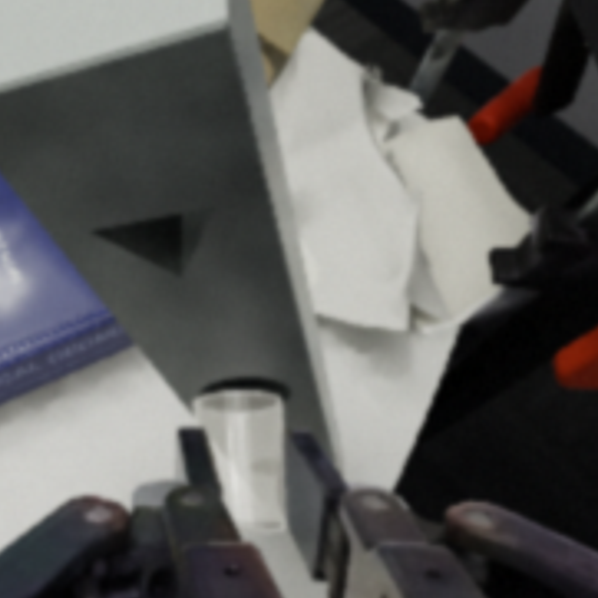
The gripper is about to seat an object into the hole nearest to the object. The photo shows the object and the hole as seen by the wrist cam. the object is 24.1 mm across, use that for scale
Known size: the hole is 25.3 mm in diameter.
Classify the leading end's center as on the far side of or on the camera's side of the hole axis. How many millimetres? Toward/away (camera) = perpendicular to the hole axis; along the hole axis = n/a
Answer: Can't tell exactly from this view: somewhere between 2.0 mm to the camera's side and 9.0 mm to the far side. A closer look or another angle would help.
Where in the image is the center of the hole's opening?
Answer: (244, 395)
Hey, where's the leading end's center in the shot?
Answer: (237, 402)
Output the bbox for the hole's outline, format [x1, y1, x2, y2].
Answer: [198, 377, 290, 411]
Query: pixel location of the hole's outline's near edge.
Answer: (243, 377)
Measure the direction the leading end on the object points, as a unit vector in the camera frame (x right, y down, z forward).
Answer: [0.01, -0.94, 0.33]
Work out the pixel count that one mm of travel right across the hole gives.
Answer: 3.6
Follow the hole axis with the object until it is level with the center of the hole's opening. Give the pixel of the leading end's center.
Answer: (236, 395)
